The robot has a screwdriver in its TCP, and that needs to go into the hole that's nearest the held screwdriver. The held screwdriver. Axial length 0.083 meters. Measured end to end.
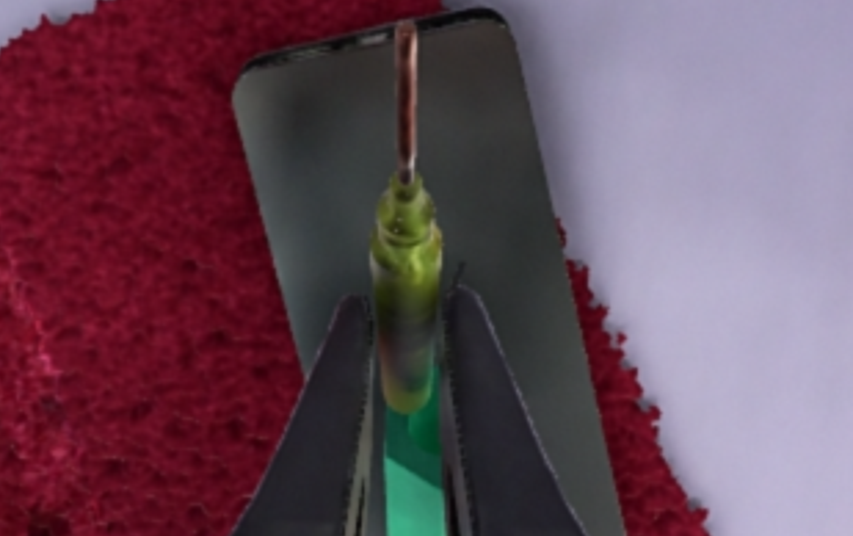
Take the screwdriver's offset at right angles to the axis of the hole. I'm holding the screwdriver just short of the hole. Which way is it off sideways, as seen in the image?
Left.
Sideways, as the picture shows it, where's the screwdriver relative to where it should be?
Too far left
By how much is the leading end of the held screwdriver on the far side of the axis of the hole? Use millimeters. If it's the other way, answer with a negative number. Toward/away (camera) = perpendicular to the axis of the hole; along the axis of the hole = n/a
2
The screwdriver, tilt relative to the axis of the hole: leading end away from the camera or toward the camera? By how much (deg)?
away, 13.9 degrees
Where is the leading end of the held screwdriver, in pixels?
(407, 388)
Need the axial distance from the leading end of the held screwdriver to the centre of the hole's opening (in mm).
6 mm
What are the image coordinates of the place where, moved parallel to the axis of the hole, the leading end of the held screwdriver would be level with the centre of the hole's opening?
(407, 411)
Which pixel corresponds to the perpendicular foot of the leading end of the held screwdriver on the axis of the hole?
(440, 400)
